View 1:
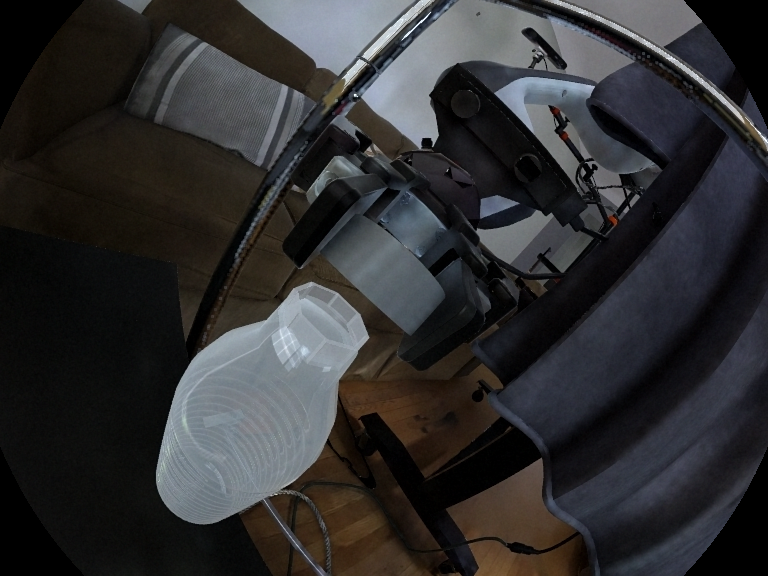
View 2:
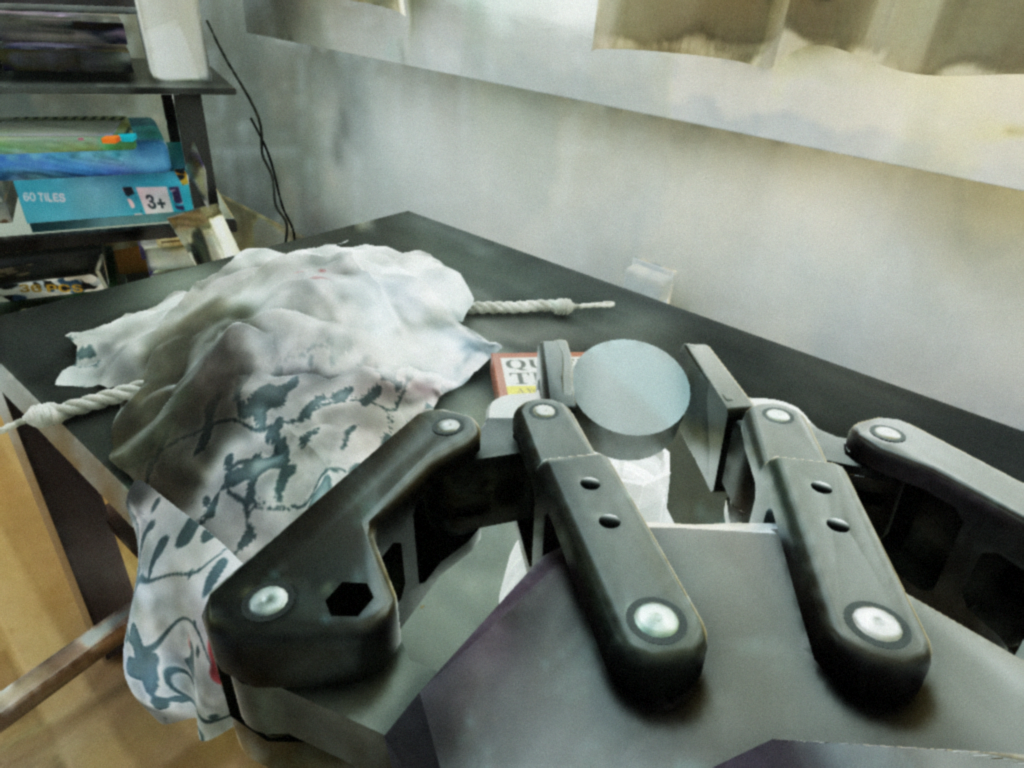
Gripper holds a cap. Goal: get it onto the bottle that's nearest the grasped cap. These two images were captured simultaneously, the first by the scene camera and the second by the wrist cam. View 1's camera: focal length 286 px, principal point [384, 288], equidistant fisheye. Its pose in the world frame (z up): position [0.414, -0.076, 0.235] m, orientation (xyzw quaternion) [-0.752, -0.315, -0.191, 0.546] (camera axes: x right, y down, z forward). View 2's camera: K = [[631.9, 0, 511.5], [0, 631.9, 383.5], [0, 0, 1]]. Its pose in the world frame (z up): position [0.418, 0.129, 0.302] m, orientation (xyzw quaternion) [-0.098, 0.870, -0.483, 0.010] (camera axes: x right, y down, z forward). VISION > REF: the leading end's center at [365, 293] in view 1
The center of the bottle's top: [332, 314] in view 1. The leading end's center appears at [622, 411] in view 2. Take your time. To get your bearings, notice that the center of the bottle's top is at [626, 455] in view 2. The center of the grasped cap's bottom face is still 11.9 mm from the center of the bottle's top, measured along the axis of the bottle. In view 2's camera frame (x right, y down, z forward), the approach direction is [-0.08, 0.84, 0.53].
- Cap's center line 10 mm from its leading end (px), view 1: [393, 263]
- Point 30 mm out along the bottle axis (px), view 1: [406, 227]
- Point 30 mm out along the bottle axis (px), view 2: [648, 359]
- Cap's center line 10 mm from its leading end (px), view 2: [628, 389]
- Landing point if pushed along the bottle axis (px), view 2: [615, 447]
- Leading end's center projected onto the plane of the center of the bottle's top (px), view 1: [337, 325]

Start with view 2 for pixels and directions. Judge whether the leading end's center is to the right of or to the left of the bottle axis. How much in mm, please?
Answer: 3.5 mm left

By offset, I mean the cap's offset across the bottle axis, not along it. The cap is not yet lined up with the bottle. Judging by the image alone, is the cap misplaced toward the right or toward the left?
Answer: Toward the left

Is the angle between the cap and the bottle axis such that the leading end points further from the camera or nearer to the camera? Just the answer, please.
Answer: Further

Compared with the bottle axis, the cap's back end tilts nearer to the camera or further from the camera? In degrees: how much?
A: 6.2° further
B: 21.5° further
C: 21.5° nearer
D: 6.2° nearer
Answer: C

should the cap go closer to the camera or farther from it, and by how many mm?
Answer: closer to the camera, 2.4 mm

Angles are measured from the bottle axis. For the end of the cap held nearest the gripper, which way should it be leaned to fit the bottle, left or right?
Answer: left

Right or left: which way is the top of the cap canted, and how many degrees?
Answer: Right, 2.5 degrees

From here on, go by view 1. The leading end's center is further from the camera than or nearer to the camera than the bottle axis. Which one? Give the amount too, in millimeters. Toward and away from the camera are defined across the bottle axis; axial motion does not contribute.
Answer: 3.0 mm nearer
